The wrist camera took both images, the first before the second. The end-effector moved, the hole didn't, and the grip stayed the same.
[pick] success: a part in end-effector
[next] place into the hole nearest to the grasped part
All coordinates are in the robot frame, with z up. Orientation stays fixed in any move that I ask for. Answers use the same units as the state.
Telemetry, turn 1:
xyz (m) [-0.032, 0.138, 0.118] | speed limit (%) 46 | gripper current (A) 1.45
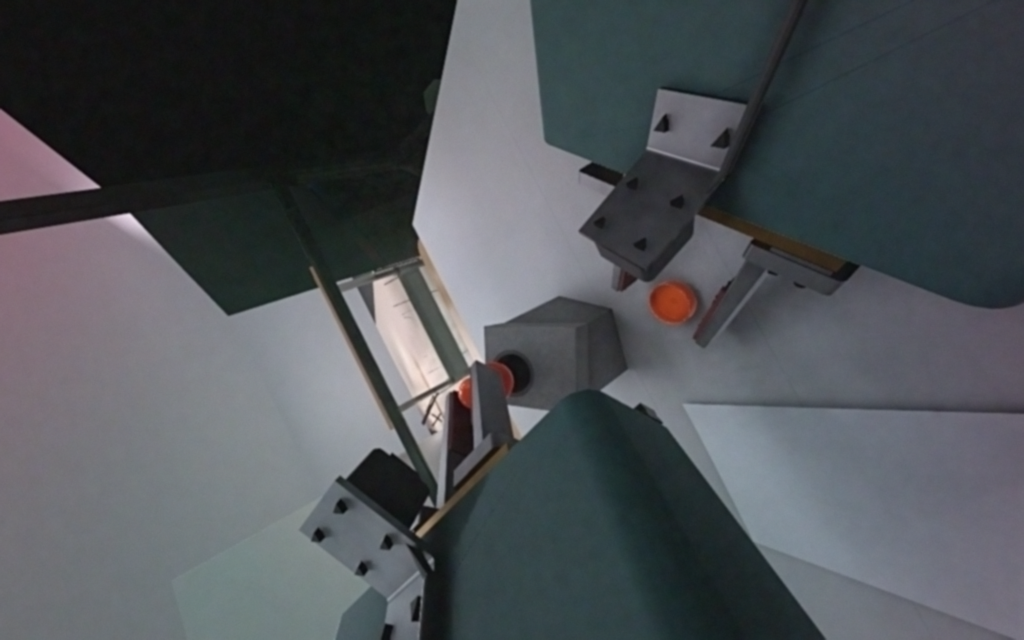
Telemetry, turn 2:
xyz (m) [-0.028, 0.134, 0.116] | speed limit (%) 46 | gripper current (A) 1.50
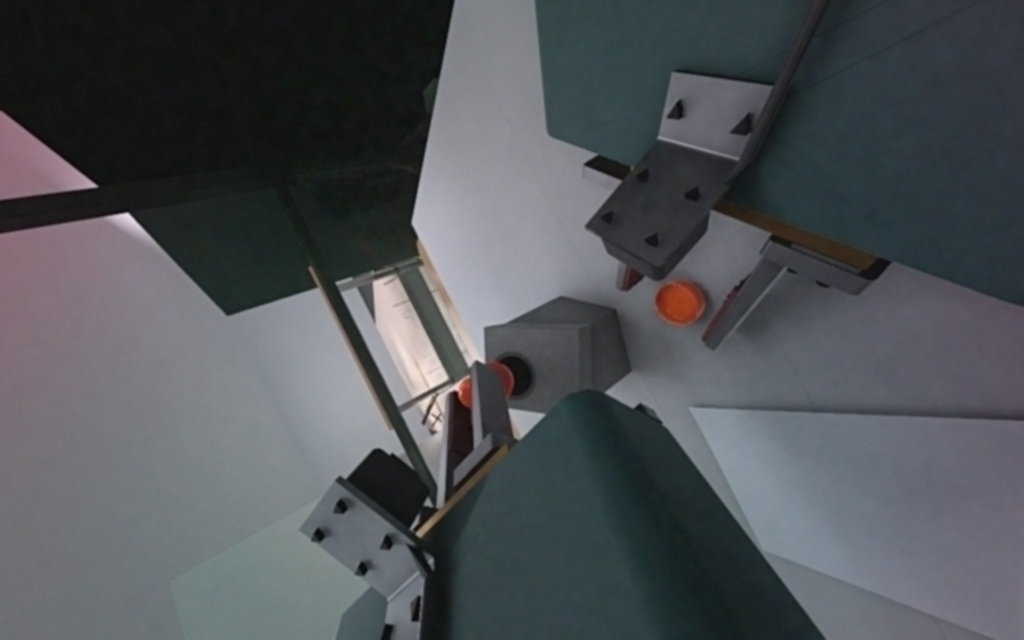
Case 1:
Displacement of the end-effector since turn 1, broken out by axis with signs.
[0.004, -0.004, -0.002]
